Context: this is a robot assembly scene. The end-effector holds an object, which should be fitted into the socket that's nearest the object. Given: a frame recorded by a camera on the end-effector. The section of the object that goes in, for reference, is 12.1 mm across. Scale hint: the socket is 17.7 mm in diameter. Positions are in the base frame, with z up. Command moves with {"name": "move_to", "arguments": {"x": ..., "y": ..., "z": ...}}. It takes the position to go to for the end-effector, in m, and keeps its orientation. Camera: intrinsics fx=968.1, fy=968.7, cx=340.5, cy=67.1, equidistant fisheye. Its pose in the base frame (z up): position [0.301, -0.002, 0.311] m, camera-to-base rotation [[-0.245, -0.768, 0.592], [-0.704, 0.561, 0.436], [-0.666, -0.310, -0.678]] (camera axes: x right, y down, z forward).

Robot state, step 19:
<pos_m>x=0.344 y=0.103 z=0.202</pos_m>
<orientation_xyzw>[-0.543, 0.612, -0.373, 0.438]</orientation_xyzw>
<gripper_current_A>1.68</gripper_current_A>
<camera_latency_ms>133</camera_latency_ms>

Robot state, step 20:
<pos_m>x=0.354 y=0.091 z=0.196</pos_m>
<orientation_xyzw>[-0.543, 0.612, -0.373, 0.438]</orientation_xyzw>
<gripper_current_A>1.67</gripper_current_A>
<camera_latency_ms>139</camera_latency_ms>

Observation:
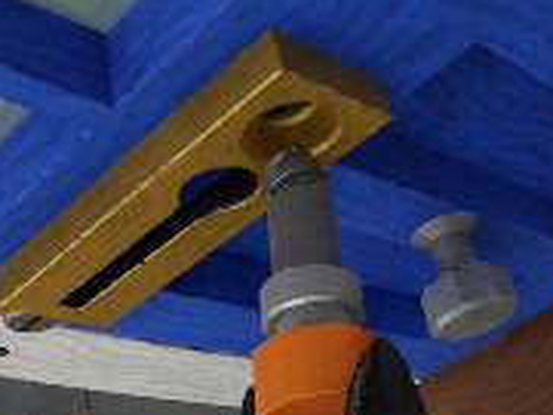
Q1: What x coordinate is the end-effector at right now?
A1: 0.354

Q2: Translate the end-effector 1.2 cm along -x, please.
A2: {"name": "move_to", "arguments": {"x": 0.342, "y": 0.091, "z": 0.196}}

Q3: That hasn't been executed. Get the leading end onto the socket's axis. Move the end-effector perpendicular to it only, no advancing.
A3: {"name": "move_to", "arguments": {"x": 0.354, "y": 0.090, "z": 0.197}}
